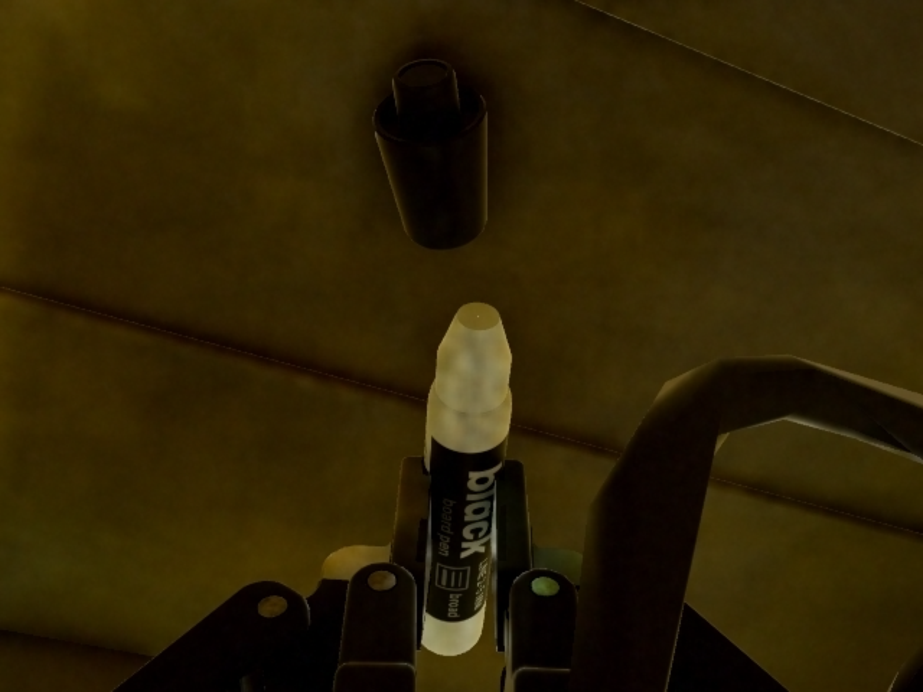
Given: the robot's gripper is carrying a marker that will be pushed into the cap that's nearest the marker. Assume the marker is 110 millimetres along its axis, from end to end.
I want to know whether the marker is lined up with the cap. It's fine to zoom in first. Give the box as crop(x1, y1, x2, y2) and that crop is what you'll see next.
crop(300, 60, 710, 470)
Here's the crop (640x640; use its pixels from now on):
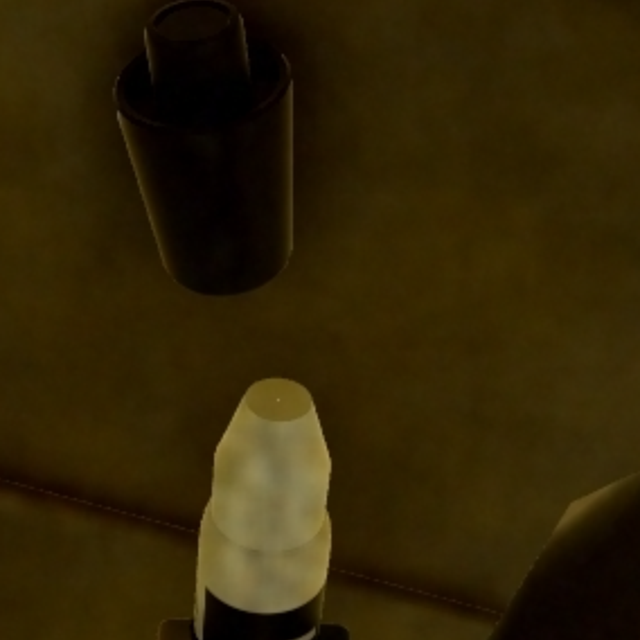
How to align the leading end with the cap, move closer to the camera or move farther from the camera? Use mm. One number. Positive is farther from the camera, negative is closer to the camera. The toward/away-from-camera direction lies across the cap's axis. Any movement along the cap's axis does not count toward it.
+13.0
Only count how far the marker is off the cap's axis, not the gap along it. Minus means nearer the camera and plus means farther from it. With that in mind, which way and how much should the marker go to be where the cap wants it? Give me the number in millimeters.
+13.0 mm
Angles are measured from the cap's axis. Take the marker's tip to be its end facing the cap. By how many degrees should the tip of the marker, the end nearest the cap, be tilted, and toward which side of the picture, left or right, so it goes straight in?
10° to the left
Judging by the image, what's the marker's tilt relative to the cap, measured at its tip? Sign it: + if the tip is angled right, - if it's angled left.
10°
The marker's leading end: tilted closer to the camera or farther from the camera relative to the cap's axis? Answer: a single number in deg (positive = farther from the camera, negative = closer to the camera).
+4
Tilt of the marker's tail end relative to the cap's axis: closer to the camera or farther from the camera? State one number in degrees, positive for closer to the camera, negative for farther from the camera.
+4
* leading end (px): (278,399)
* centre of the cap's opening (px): (227,253)
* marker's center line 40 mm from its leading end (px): (257,620)
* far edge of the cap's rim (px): (222,215)
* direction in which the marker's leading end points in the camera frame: [0.06, -0.74, -0.67]
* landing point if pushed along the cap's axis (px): (268,321)
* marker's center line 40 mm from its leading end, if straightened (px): (304,599)
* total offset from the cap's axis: 13.5 mm
